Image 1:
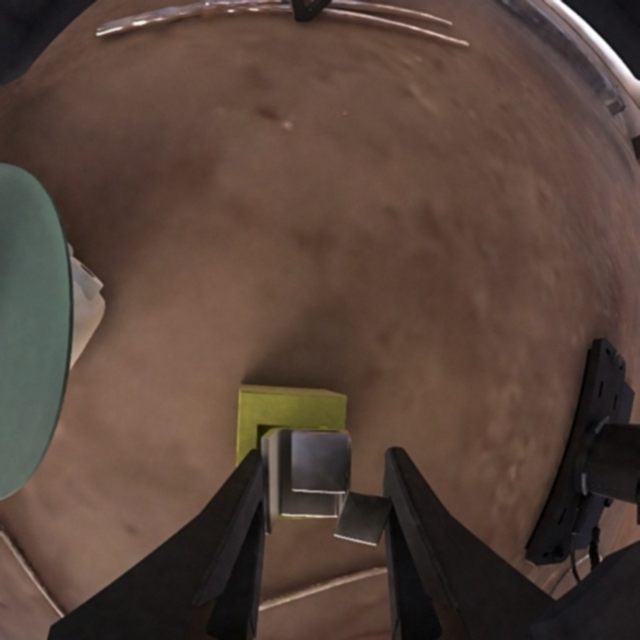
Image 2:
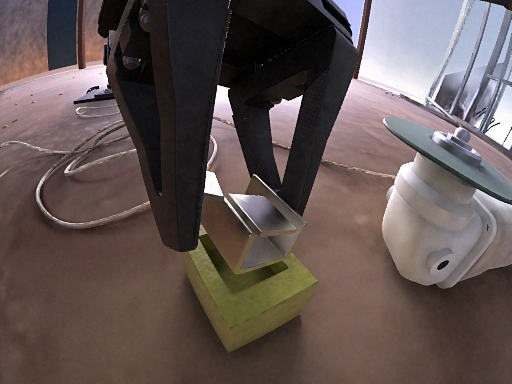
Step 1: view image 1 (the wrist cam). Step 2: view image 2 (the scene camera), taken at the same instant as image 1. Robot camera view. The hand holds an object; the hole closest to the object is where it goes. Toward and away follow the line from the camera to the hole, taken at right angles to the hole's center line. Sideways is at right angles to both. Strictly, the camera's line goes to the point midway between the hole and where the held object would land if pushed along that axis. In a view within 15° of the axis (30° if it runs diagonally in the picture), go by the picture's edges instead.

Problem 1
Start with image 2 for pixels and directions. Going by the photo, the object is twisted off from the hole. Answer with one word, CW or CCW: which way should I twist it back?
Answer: CW
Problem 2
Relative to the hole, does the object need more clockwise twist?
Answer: Yes.
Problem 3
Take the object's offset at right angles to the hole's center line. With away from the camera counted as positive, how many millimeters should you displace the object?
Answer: 4.0 mm
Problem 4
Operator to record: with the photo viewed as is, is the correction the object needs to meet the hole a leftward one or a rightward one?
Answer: Rightward
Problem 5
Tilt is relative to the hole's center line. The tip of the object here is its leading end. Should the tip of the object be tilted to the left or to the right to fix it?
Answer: The tip should be tilted to the right.
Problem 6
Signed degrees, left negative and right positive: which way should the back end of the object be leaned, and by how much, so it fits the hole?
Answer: -14°
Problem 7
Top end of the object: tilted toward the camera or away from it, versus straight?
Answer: Away
